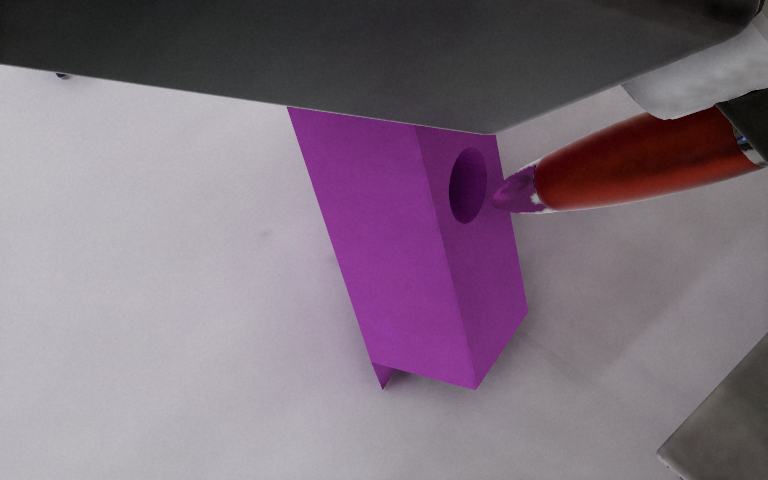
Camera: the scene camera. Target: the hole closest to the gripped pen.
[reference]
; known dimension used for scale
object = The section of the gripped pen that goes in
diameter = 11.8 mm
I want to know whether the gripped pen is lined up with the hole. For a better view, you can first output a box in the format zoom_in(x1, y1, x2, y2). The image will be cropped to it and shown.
zoom_in(398, 40, 768, 410)
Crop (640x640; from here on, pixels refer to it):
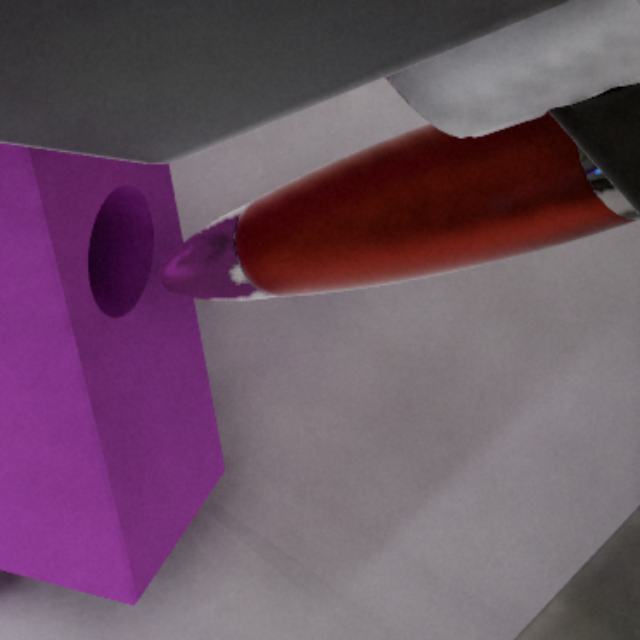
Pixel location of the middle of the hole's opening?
(122, 251)
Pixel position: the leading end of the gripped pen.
(171, 276)
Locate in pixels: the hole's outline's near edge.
(88, 247)
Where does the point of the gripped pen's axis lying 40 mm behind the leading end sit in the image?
(479, 189)
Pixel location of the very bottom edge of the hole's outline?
(114, 318)
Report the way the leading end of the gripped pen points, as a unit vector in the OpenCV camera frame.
[-0.55, 0.15, 0.82]
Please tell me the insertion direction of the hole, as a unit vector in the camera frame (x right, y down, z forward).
[-0.82, -0.13, 0.56]
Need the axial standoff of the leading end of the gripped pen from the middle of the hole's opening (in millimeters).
2.9 mm
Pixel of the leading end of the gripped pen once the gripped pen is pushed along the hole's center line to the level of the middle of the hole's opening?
(147, 273)
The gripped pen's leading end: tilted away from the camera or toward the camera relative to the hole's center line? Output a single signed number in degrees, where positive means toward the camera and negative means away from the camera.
-23
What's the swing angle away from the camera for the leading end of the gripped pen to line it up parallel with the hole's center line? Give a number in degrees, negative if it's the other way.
-23
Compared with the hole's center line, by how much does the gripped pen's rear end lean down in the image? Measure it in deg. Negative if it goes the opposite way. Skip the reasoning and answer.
-15
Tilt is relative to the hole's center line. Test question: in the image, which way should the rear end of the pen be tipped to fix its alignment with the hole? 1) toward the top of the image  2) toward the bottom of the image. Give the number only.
2
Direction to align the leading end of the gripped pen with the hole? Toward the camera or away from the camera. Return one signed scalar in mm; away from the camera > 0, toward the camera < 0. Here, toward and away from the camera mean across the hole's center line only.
-6.2
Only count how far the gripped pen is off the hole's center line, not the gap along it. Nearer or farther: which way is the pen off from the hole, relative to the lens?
Farther
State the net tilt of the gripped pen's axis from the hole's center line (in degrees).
27°
